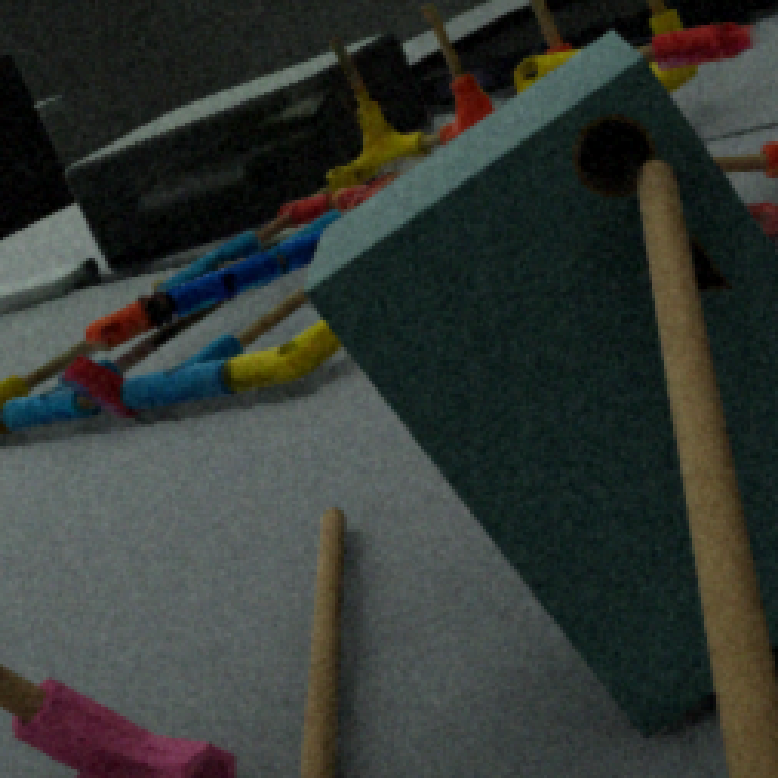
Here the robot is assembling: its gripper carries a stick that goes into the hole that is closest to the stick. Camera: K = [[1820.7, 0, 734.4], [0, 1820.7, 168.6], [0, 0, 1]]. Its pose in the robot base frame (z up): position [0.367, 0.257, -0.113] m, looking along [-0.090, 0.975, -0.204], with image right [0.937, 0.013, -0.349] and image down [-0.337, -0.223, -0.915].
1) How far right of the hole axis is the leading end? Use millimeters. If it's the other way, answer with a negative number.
4.8

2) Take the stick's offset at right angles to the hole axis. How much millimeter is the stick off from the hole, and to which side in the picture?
4.8 mm to the right

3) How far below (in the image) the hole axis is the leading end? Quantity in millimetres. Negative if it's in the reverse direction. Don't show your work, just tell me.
2.5

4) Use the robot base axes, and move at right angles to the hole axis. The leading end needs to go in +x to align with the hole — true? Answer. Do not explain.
No

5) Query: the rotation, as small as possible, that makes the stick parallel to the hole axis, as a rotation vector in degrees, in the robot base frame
[-14, -3, 8]

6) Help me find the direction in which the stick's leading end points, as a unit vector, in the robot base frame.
[-0.05, 0.97, 0.24]

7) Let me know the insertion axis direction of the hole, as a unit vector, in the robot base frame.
[-0.19, 0.98, 0.00]

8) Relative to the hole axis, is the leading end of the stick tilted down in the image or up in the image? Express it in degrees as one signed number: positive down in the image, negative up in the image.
-16

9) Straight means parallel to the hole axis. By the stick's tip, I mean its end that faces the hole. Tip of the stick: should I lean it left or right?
Left.

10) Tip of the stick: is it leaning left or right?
Right.

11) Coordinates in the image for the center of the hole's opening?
(614, 156)

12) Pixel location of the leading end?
(655, 176)

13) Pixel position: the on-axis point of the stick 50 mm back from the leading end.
(695, 401)

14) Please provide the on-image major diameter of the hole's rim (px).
73 px

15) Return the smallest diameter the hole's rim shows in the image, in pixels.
70 px

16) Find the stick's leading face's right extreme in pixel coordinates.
(675, 176)

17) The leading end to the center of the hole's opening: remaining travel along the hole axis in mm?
Hard to tell when looking along the axis: about 0 to 19 mm. A look from the side would help.

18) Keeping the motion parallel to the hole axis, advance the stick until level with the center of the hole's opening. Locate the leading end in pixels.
(654, 175)

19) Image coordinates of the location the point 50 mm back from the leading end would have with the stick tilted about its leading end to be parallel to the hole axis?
(719, 262)

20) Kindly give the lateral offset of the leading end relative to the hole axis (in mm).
5.4 mm
